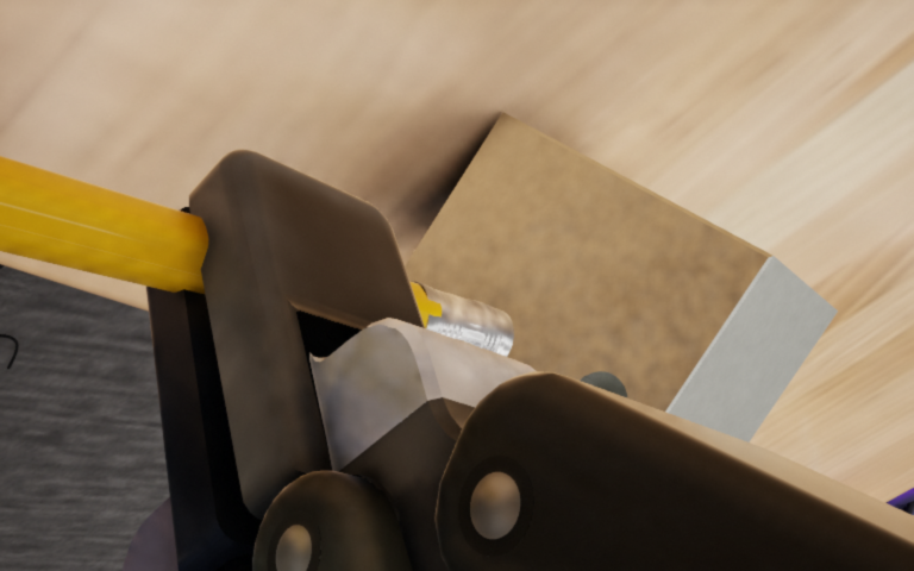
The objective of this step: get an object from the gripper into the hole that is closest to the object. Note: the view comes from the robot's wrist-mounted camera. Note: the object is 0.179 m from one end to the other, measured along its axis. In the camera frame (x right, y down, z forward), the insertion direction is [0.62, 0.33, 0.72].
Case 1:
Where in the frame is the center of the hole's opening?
(596, 405)
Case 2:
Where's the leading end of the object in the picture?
(491, 338)
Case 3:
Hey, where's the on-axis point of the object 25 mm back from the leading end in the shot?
(346, 298)
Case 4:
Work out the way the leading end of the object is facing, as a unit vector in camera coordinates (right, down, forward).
[0.66, 0.21, 0.73]
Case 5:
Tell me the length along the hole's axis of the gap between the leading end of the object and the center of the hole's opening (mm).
29.3
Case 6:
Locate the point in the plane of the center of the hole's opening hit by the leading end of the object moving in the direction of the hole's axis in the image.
(611, 397)
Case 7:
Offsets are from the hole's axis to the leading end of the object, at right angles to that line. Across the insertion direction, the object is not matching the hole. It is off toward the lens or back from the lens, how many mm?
Toward the lens, 1.8 mm.
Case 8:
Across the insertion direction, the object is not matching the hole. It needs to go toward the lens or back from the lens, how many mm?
Back from the lens, 1.8 mm.
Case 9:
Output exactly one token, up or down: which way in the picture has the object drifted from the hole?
up
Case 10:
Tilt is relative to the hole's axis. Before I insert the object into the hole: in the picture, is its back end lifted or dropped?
Dropped
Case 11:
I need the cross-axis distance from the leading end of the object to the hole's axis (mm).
2.8
